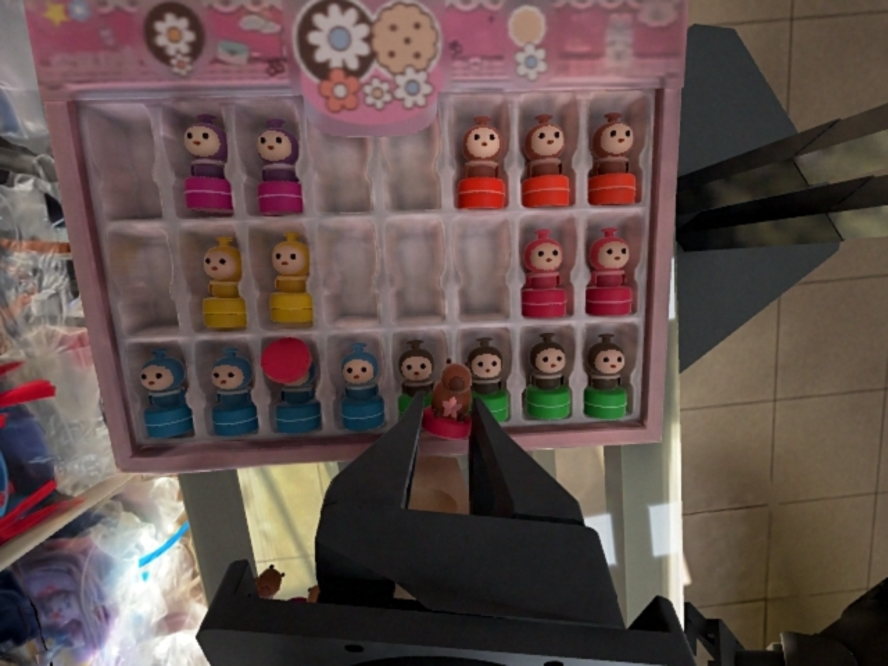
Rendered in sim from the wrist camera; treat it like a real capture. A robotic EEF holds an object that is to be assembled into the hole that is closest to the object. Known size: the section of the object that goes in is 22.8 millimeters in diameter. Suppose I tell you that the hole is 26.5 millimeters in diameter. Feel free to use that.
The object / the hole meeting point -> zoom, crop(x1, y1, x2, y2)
crop(310, 360, 570, 620)
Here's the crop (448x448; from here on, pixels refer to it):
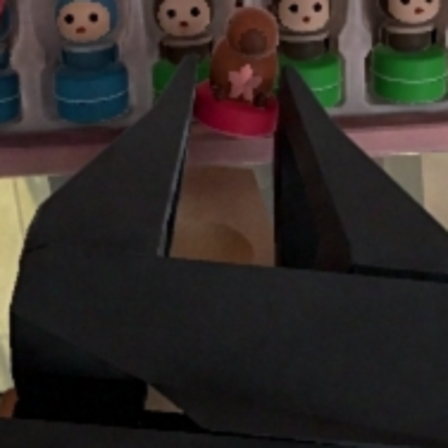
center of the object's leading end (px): (233,117)
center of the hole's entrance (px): (204,247)
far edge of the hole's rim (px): (208,220)
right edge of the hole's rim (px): (254,255)
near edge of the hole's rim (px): (199,279)
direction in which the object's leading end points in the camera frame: [-0.19, 0.97, 0.17]
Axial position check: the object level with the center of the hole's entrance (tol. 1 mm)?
no
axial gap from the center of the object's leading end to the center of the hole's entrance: 35.8 mm
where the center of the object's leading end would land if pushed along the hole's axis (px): (216,244)
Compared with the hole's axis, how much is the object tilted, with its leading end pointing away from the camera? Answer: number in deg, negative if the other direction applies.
1
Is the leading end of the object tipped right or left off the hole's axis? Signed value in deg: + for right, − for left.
-4
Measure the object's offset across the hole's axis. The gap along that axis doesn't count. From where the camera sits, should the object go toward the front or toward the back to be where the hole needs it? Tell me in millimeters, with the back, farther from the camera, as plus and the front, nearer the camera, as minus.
-2.3 mm
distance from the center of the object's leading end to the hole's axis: 3.8 mm
